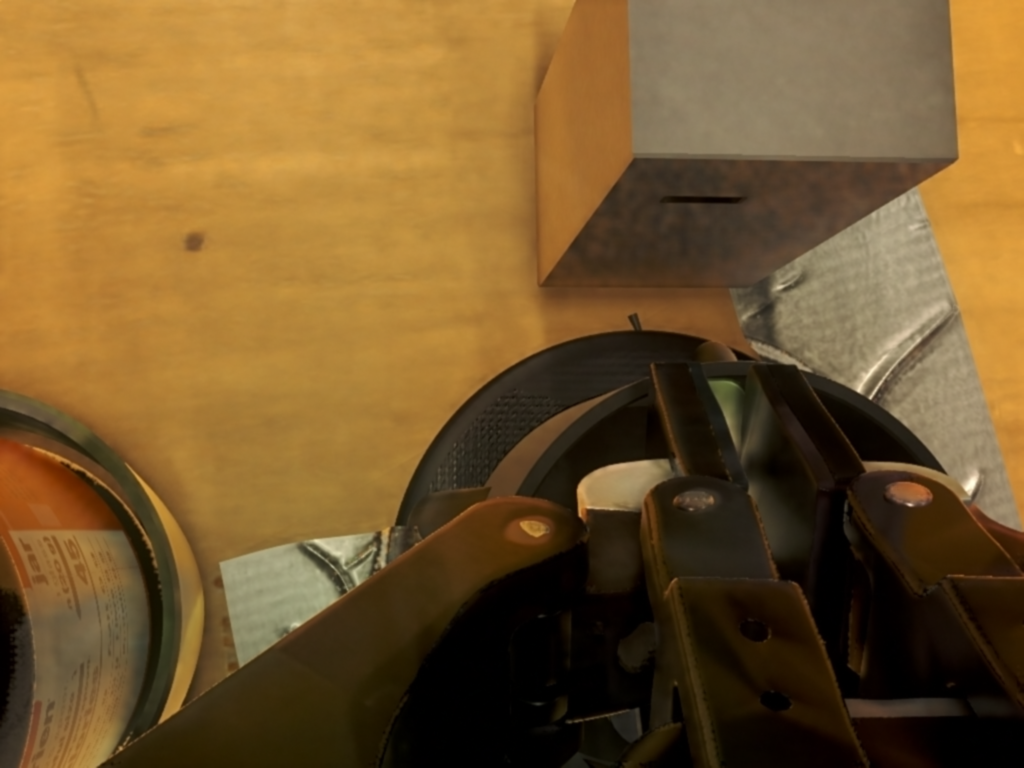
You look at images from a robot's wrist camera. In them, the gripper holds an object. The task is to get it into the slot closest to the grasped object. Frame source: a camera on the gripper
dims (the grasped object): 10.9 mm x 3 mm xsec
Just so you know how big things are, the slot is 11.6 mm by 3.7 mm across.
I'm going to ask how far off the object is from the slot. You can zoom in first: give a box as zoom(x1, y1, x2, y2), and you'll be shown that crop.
zoom(570, 120, 870, 420)
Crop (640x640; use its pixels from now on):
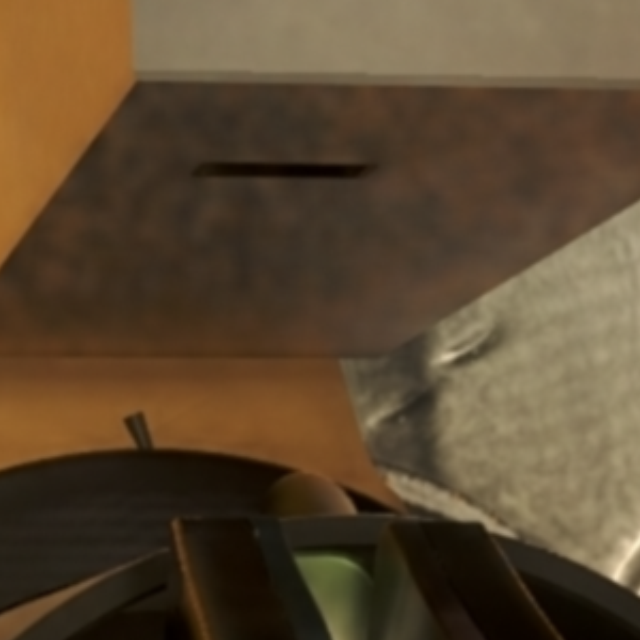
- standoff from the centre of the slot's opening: 27.9 mm
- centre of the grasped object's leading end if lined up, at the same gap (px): (298, 557)
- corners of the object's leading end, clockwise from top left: (237, 551), (373, 548), (371, 552), (236, 556)
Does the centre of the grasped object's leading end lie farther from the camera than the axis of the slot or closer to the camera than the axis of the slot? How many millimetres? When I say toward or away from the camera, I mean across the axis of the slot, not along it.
closer, 3.4 mm
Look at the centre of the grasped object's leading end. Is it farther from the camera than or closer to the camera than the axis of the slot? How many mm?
closer, 3.4 mm
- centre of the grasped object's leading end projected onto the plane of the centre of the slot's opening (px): (290, 157)
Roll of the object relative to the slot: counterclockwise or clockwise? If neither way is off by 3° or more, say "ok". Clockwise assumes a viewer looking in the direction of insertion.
counterclockwise
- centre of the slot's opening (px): (284, 170)
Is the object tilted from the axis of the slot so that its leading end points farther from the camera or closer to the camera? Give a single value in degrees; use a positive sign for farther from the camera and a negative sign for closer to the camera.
0
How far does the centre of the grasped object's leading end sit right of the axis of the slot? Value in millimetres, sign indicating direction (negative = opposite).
0.5
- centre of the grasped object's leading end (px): (304, 552)
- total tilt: 0°
